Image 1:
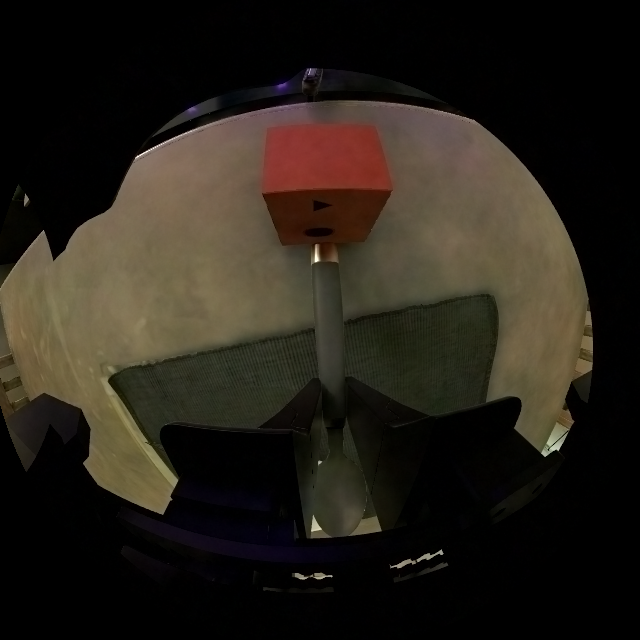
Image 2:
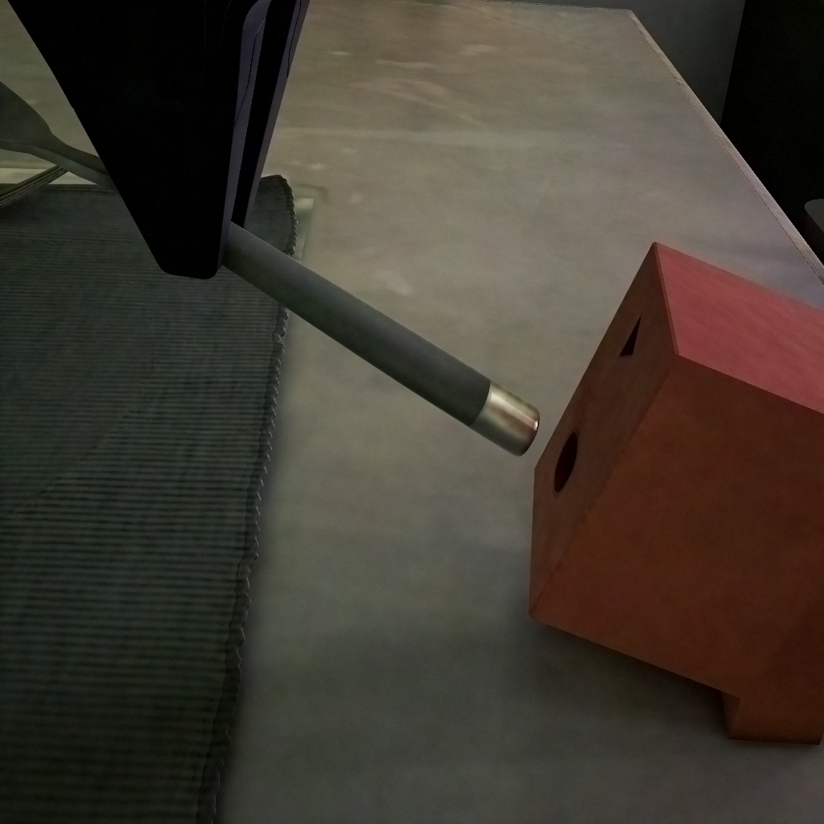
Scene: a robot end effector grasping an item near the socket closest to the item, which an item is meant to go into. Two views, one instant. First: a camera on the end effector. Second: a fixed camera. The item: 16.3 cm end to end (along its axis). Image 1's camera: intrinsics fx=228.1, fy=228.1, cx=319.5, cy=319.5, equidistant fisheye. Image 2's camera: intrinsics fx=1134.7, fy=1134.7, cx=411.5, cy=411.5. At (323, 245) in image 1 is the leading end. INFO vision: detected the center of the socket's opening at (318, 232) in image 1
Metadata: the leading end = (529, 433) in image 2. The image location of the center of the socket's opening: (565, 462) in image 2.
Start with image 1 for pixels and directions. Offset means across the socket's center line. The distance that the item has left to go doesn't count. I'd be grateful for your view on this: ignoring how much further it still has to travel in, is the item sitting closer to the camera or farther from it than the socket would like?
closer

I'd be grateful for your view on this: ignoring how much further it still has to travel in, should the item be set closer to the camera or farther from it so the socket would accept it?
farther

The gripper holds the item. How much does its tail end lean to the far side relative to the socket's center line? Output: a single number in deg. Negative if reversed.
-9

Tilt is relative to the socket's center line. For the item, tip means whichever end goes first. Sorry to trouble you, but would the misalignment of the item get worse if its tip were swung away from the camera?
Yes

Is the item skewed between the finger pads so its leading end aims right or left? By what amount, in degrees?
1° left
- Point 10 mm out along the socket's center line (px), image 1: (319, 248)
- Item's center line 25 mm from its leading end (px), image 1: (326, 287)
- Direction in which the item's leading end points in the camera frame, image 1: [-0.05, -0.98, 0.20]
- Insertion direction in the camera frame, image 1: [-0.06, -1.00, 0.05]
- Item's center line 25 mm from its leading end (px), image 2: (425, 374)
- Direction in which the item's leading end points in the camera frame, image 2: [0.86, 0.49, 0.14]
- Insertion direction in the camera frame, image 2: [0.93, 0.37, 0.08]
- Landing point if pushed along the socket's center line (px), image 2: (574, 451)
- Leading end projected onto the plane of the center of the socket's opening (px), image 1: (322, 229)

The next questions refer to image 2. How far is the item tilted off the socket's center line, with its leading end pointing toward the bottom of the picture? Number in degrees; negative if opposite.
8

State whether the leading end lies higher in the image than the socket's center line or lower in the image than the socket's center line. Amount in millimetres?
2.8 mm higher
